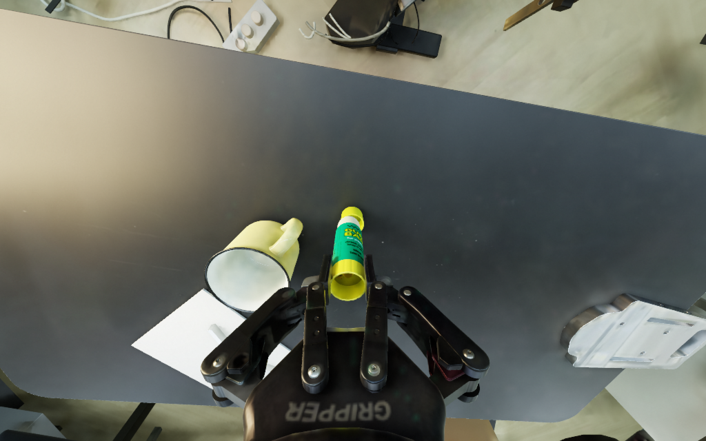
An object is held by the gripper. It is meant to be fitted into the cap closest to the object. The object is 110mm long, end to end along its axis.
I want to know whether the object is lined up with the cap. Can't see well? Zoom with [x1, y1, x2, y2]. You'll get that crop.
[300, 180, 400, 280]
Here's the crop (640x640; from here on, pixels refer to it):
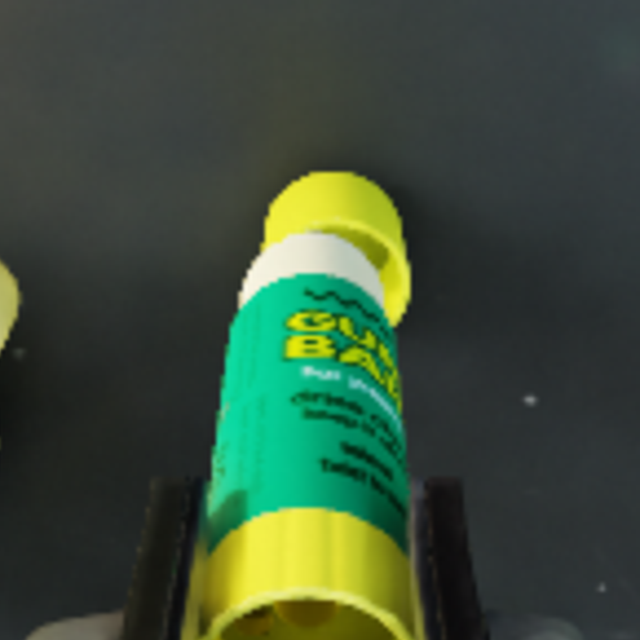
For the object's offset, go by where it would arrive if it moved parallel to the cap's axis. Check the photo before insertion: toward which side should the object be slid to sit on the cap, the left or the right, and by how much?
The right, 4.5 mm
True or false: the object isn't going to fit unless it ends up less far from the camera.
False
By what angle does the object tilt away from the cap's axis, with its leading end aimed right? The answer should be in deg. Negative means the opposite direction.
+1
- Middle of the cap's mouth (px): (335, 287)
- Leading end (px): (313, 289)
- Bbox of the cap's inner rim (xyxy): [268, 225, 402, 347]
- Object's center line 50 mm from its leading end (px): (310, 426)
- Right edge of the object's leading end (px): (377, 287)
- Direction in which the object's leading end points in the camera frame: [-0.01, -0.42, 0.91]
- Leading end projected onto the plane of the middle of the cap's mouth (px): (312, 256)
